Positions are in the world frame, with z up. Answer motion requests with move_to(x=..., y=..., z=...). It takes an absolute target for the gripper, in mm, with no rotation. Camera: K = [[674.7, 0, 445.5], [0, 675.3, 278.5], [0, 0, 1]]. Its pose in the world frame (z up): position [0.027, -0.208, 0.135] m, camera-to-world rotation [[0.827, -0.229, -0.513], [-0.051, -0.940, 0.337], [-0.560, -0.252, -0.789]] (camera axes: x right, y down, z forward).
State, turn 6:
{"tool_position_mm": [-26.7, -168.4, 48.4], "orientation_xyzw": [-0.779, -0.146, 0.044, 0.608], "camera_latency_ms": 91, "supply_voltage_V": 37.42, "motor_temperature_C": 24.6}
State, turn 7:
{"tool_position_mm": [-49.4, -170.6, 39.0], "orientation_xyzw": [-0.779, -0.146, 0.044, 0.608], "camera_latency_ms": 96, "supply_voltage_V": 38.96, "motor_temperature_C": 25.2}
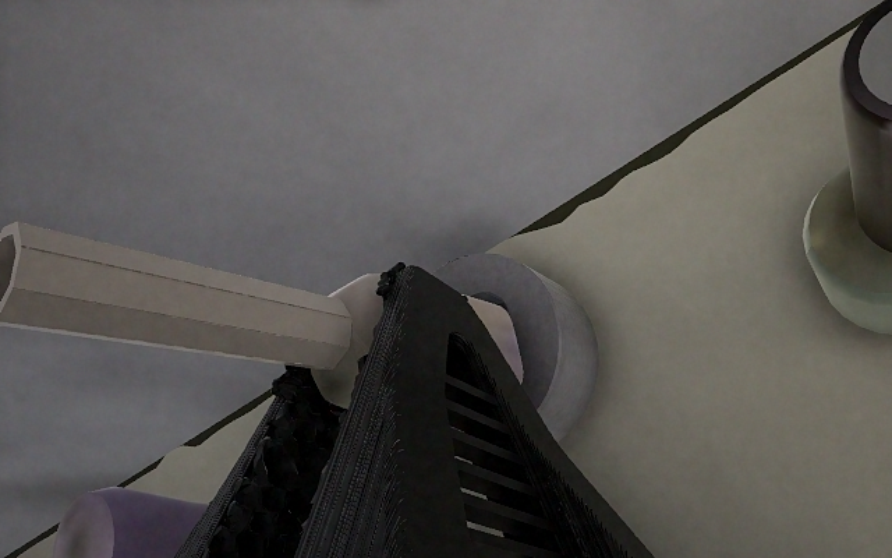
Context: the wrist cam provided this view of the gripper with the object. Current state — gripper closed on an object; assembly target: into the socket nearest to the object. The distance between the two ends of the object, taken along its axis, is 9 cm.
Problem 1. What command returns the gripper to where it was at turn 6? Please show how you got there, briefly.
Now at [-49.4, -170.6, 39.0]
Move by [22.7, 2.2, 9.4]
x: -49.4 + 22.7 = -26.7
y: -170.6 + 2.2 = -168.4
z: 39.0 + 9.4 = 48.4
So: move_to(x=-26.7, y=-168.4, z=48.4)
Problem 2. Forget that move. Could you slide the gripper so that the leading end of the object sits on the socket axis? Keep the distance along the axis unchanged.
move_to(x=-54.4, y=-166.1, z=39.0)
